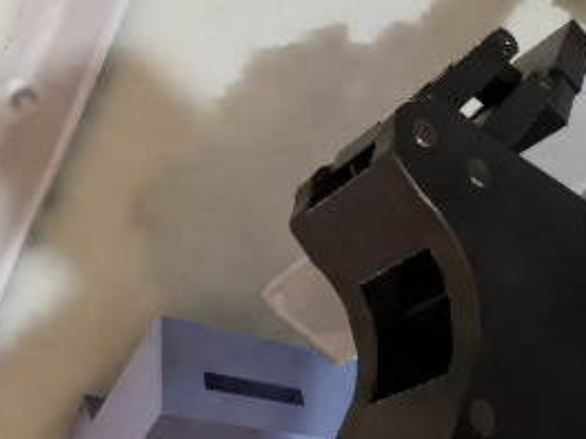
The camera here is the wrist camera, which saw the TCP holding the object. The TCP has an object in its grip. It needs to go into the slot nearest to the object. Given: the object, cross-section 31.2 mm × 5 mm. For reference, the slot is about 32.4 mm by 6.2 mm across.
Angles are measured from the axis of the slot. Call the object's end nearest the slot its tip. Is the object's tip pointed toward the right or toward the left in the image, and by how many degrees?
Toward the left, 15°
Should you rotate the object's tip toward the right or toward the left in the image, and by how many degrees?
Toward the right, 15°
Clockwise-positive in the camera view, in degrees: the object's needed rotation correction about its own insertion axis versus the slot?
-24°
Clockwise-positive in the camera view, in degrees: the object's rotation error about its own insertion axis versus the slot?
24°
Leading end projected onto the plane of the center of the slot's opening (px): (257, 390)
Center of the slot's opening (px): (255, 389)
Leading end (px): (300, 329)
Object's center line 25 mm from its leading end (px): (358, 287)
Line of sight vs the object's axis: 48°
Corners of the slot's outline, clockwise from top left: (203, 371), (301, 389), (304, 406), (205, 388)
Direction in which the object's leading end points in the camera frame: [-0.70, 0.58, 0.41]
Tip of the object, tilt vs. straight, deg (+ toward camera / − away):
-8°
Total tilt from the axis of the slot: 17°
